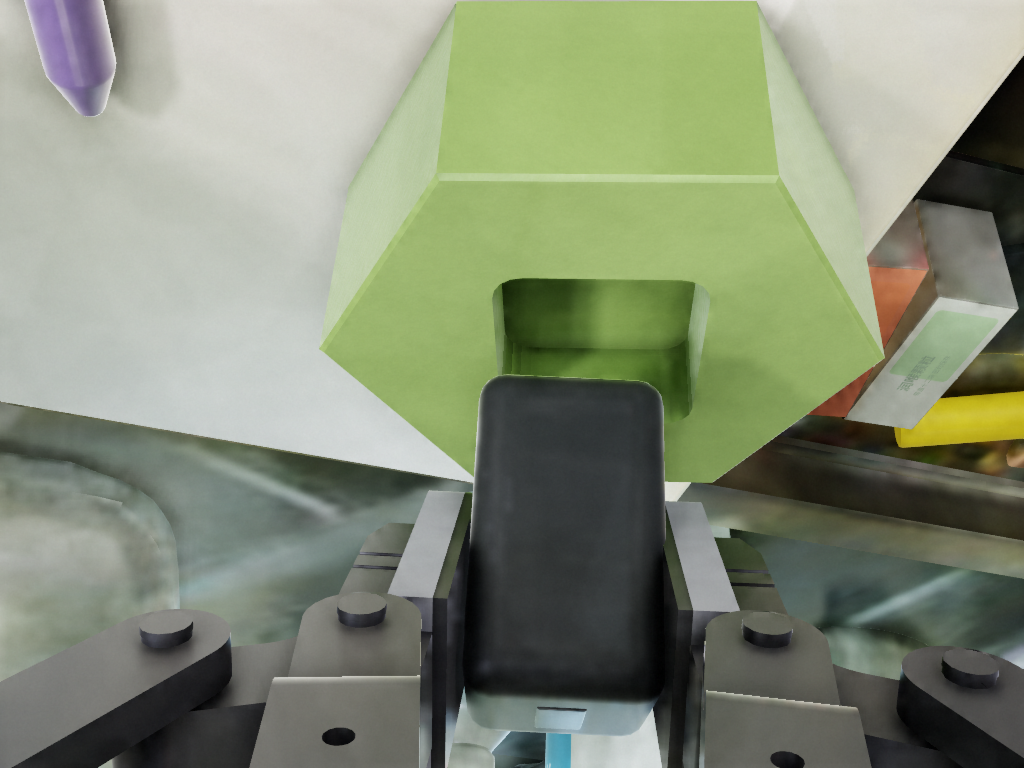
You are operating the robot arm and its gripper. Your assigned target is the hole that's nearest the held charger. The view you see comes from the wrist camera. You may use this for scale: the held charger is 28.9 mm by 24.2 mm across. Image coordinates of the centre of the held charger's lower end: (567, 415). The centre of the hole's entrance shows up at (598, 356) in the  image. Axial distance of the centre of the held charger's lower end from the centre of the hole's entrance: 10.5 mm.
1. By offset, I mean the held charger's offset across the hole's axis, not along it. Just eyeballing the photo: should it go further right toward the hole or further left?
It should go further right.
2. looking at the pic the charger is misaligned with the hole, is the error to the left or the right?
to the left
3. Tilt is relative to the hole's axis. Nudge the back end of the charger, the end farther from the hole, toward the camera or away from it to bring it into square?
Toward the camera
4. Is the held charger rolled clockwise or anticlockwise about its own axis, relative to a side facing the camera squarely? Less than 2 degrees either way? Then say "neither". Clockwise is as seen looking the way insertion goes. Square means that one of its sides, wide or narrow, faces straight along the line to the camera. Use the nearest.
Clockwise
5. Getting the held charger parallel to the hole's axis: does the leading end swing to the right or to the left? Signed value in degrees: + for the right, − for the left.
-0.4
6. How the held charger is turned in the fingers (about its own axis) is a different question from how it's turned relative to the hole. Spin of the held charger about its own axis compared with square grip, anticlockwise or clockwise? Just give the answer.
Clockwise
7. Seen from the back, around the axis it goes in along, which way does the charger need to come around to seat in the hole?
Counterclockwise
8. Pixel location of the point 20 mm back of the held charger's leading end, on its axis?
(563, 551)
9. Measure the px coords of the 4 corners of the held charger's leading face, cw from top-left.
(485, 366), (660, 374), (637, 457), (487, 450)
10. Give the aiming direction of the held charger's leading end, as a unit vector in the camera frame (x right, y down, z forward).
[0.05, -0.89, 0.46]
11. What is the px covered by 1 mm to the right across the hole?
6.9
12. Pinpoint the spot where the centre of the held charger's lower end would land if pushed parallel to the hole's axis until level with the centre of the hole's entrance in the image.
(568, 356)
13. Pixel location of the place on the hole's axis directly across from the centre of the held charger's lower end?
(597, 416)
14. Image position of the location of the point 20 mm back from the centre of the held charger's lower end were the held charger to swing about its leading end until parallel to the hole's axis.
(564, 542)
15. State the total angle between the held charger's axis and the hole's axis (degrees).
8.5
